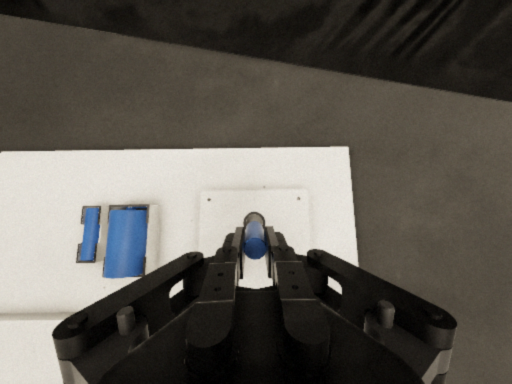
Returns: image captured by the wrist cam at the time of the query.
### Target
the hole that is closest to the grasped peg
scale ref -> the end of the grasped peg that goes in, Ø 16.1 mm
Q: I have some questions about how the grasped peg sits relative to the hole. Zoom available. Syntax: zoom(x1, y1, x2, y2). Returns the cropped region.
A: zoom(200, 170, 300, 270)
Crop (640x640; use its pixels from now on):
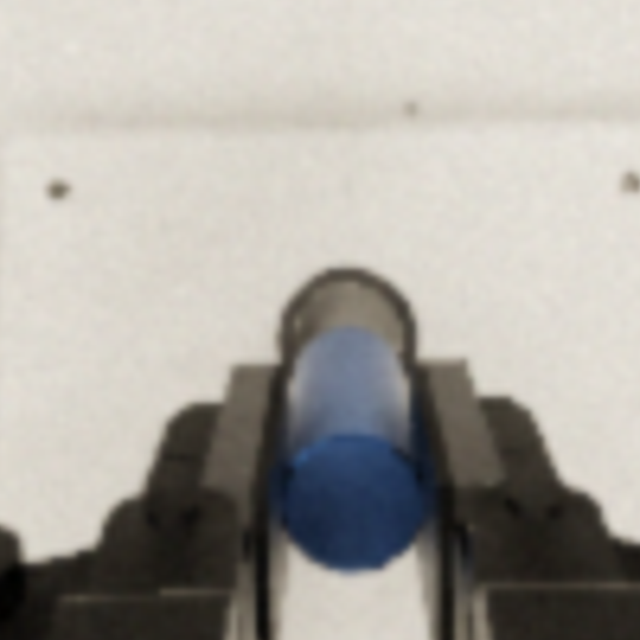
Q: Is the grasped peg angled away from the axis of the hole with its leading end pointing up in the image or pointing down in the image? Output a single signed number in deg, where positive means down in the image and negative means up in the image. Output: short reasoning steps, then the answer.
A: Leading end at [348, 376]
50 mm back along its center line: [350, 505]
If it were straight, that would be at [340, 397]
The difference has a component of 109.2 px down in the image
At about 9.35 px/mm, that's 109.2 / 9.35 = 11.7 mm
Its tail end leans asin(11.7 / 50) = 14° that way, so its leading end points up in the image
=> -14
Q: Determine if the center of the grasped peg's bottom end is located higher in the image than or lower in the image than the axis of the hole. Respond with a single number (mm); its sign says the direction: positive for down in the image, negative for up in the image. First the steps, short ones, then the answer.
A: Leading end at [348, 376], hole at [347, 337]
Gap along the axis ≈ 5.5 mm
Pushed straight in, it lands at [348, 375]
Its miss has a component of 37.3 px down in the image
Scale that way ≈ 6.57 px/mm
Offset = 37.3 / 6.57 = 5.7 mm
=> 5.7
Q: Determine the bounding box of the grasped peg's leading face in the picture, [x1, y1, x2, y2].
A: [294, 324, 401, 428]
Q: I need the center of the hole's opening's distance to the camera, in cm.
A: 19.4 cm
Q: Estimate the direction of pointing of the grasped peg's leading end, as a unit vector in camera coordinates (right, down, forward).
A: [-0.01, -0.09, 1.00]
